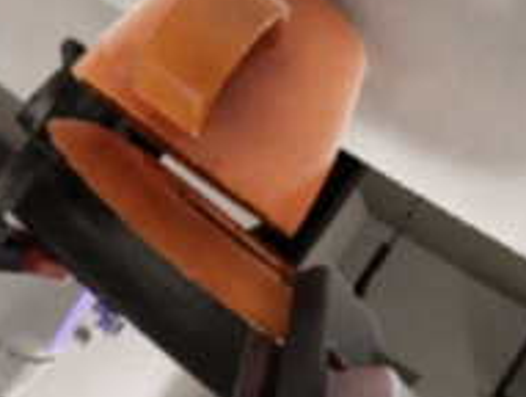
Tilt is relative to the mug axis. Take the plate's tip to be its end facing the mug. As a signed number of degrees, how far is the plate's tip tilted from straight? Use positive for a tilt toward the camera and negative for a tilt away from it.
+3°
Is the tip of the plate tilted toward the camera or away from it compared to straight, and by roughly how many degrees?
Toward the camera, 3°
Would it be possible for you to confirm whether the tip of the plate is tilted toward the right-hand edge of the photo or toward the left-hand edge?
It is tilted toward the right-hand edge.
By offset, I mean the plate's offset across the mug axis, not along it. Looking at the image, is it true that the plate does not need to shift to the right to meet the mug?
Yes
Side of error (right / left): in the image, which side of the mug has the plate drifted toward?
Right
